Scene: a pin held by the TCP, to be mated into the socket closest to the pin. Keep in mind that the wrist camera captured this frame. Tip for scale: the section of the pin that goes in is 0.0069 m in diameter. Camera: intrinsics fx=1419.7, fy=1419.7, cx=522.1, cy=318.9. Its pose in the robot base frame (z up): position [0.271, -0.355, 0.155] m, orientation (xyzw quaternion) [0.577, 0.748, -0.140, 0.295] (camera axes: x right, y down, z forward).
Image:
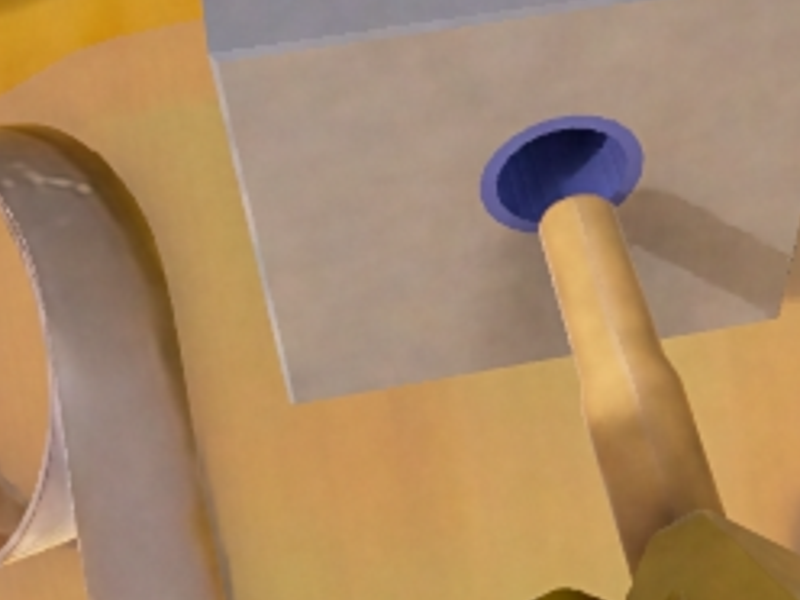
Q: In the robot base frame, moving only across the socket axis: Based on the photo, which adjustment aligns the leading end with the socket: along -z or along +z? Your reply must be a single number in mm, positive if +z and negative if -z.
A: 0
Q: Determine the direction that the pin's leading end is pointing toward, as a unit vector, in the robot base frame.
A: [-0.69, -0.67, -0.27]
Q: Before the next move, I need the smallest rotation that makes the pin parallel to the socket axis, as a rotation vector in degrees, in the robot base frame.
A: [6, -9, 8]
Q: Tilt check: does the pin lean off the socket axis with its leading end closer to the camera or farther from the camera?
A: closer
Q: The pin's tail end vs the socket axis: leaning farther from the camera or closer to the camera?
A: farther
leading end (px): x=573, y=210
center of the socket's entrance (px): x=562, y=177
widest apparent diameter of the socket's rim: 135 px
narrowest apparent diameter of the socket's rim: 89 px
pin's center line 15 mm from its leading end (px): x=634, y=403
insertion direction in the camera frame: [-0.21, -0.78, 0.59]
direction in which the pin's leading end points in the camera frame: [-0.25, -0.88, 0.39]
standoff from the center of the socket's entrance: 3 mm
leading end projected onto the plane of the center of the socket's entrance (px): x=562, y=176
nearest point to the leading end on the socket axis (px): x=573, y=211
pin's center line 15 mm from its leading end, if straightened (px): x=628, y=380
